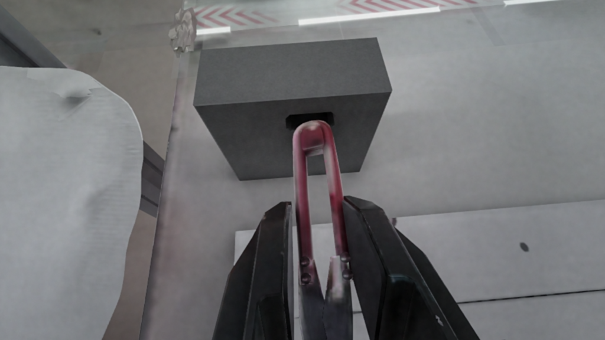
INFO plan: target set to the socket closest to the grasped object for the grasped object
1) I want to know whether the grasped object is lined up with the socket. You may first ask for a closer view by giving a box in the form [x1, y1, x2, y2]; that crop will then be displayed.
[200, 90, 400, 290]
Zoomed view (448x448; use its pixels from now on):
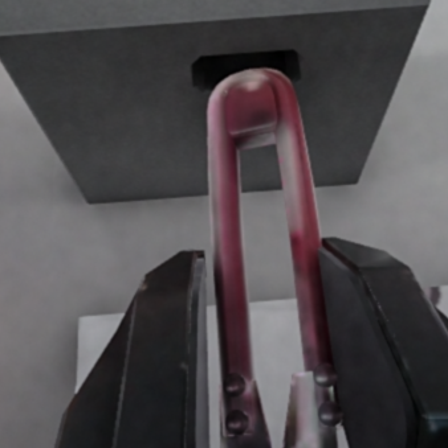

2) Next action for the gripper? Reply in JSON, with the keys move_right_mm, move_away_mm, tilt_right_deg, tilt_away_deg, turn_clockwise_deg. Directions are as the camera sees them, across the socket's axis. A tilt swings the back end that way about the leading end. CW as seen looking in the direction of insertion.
{"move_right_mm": -0.7, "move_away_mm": 0.2, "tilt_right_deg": 1, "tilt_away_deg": 1, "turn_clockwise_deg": 13}

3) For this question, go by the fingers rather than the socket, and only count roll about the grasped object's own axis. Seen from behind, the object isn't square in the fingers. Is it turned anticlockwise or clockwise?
anticlockwise

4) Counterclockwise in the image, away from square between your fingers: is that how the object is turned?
Yes
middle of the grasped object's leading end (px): [250, 76]
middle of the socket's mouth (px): [247, 72]
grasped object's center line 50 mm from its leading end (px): [271, 303]
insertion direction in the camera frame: [-0.07, -0.89, 0.44]
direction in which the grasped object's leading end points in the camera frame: [-0.06, -0.89, 0.46]
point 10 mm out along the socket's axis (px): [251, 111]
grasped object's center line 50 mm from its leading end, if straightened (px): [275, 304]
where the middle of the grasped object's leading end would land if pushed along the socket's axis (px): [250, 71]
